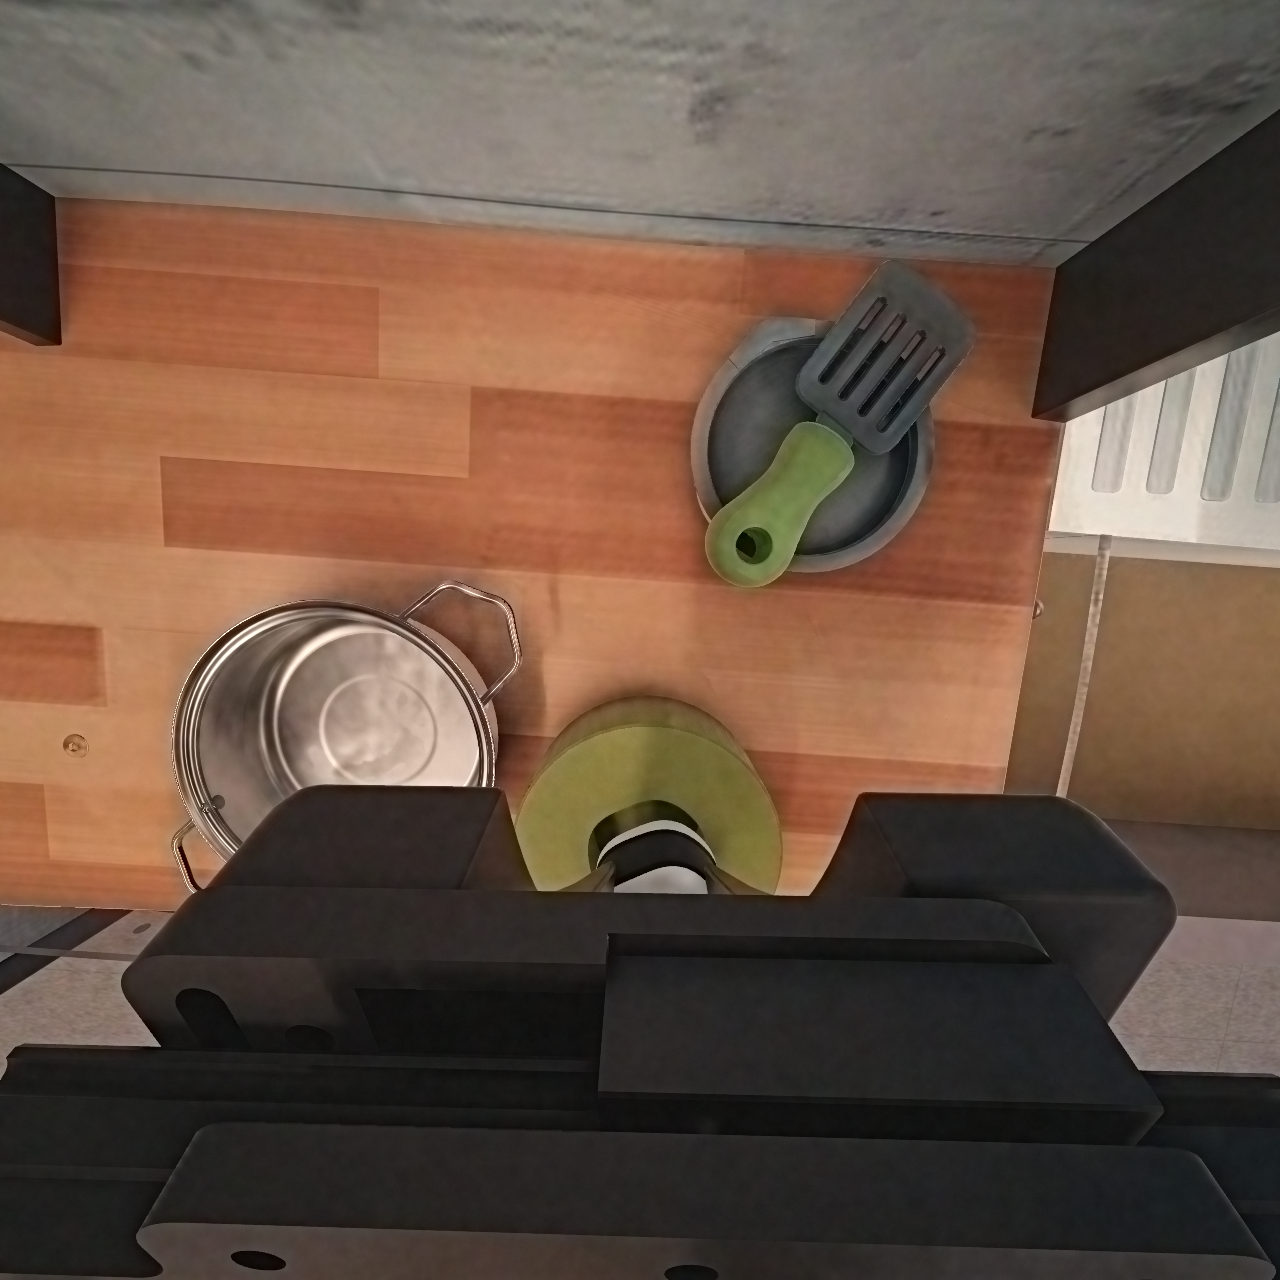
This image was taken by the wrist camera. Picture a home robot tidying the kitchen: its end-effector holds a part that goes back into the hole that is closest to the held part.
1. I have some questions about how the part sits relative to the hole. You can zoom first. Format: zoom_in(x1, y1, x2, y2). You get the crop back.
zoom_in(560, 790, 800, 1030)
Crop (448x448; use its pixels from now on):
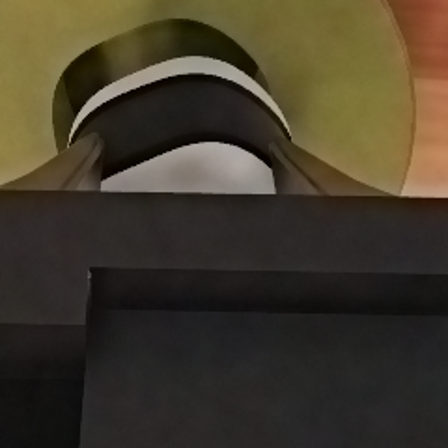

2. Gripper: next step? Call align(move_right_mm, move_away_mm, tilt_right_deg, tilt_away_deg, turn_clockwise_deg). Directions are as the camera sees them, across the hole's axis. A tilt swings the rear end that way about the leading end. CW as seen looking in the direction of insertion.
align(-2.5, -2.7, 0, 0, 0)
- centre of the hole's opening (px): [162, 123]
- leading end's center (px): [179, 153]
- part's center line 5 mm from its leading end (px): [180, 171]

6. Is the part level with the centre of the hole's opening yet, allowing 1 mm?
no
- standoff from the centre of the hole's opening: 5 mm
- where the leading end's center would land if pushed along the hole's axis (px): [178, 138]
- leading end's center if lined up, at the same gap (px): [162, 138]
